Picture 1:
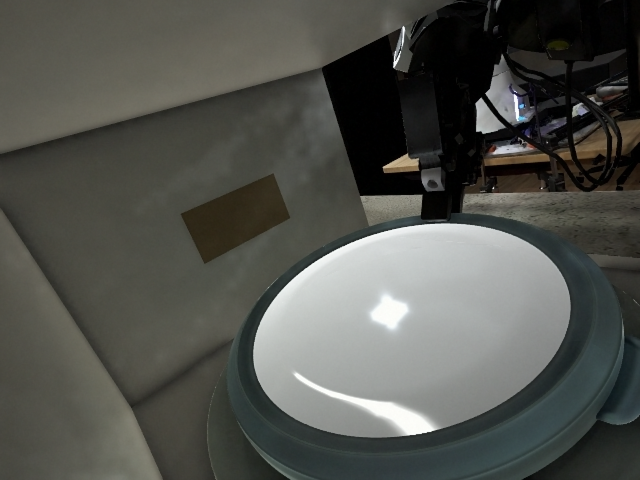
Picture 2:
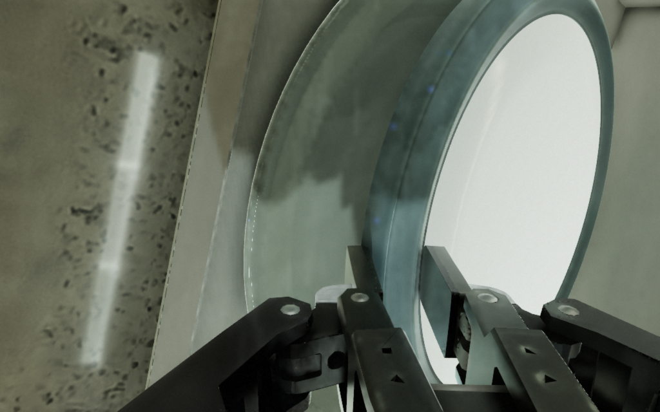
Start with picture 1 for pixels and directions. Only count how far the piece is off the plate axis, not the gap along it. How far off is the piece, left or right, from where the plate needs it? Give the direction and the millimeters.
4.4 mm right
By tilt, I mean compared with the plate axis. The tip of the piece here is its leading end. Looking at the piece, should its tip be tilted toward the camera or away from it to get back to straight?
toward
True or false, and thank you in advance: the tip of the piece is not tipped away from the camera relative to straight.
False
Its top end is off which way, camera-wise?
Toward the camera.
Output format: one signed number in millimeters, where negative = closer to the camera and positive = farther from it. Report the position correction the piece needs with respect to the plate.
8.6
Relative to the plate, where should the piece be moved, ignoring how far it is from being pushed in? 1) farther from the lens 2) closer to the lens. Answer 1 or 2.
1
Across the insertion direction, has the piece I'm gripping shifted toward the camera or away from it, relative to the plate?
It has shifted toward the camera.
